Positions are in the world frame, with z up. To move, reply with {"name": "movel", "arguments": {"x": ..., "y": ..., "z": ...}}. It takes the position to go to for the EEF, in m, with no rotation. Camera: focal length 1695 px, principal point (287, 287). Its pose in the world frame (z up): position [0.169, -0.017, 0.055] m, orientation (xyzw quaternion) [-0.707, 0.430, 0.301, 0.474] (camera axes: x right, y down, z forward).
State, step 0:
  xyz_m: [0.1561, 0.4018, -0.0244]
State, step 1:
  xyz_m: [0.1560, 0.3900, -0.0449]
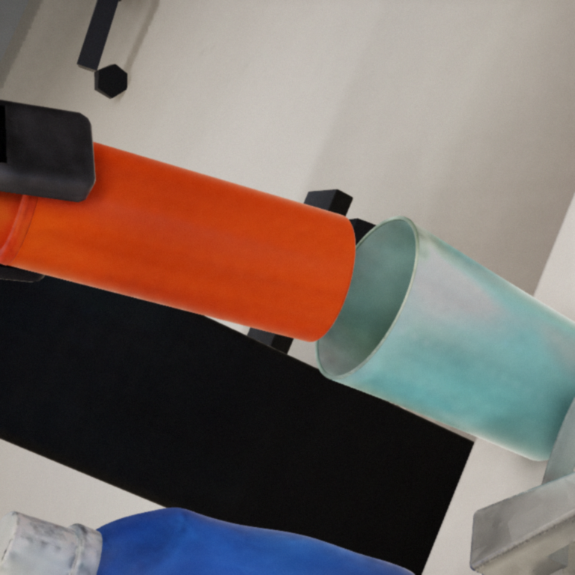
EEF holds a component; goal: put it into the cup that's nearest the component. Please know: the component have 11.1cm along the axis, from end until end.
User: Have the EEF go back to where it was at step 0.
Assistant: {"name": "movel", "arguments": {"x": 0.1561, "y": 0.4018, "z": -0.0244}}
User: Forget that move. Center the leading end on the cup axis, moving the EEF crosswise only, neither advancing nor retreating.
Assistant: {"name": "movel", "arguments": {"x": 0.1563, "y": 0.3905, "z": -0.0449}}
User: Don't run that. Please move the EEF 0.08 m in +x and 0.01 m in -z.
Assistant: {"name": "movel", "arguments": {"x": 0.2360, "y": 0.3900, "z": -0.0549}}
